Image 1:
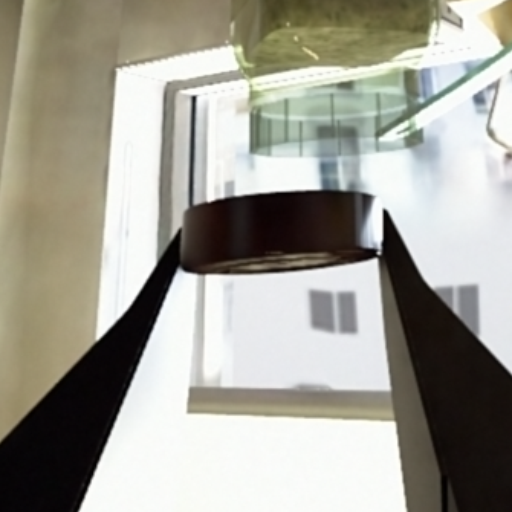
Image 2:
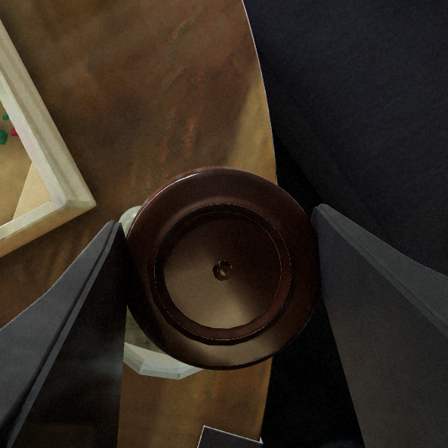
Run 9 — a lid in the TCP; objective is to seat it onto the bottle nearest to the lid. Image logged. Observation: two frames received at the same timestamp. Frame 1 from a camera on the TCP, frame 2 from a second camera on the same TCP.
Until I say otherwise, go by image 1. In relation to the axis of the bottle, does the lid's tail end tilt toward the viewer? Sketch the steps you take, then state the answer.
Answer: If it were straight, the lid would be seen about 88° from end-on
It's seen about 81° from end-on
Its tail end leans 88 - 81 = 7° toward the viewer, so its leading end points away from the viewer
Answer: yes
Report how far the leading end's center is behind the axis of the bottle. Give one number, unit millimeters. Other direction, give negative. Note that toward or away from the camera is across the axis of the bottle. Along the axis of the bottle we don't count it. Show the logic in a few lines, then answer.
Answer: Leading end at x=283, y=207, bottle at x=336, y=148
Gap along the axis ≈ 11.5 mm
Pushed straight on, it lands at x=283, y=156
Its miss has a component of 4.9 px away from the viewer
Scale that way ≈ 0.45 px/mm
Offset = 4.9 / 0.45 = 10.9 mm
Answer: 10.9
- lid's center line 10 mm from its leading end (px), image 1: x=284, y=254
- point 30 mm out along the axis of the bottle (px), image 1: x=341, y=297
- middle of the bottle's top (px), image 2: x=170, y=301
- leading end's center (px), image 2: x=219, y=259
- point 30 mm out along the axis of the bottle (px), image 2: x=167, y=325
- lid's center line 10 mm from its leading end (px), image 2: x=221, y=269
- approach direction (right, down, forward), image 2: [-0.06, 0.10, 0.99]
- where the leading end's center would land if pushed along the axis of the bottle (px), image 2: x=216, y=255
